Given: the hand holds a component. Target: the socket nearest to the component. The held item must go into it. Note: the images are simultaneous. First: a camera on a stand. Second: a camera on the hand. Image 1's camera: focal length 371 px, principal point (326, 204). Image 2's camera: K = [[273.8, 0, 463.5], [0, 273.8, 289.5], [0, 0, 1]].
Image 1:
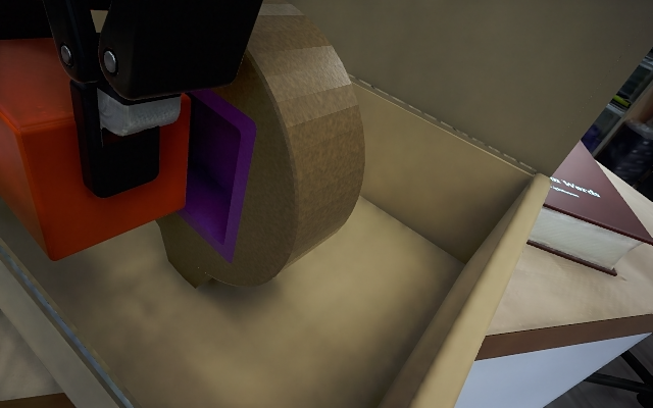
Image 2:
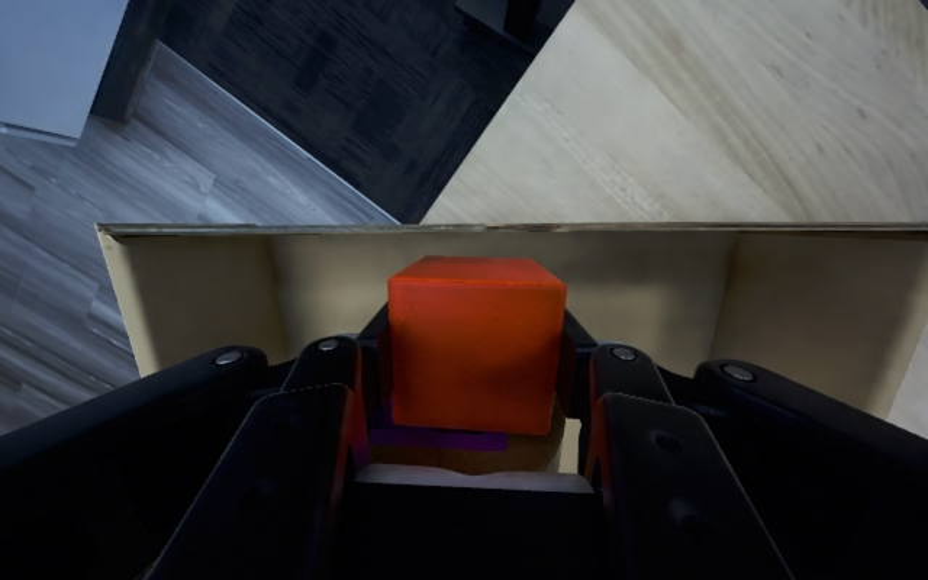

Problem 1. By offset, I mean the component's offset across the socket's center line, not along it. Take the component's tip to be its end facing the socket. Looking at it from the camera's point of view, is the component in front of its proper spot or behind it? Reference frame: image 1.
behind
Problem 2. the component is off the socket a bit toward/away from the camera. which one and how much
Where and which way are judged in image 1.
away, 15.4 mm
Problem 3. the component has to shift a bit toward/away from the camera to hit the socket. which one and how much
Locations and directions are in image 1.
toward, 15.4 mm
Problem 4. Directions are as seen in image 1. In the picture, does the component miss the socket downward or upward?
It misses upward in the picture.
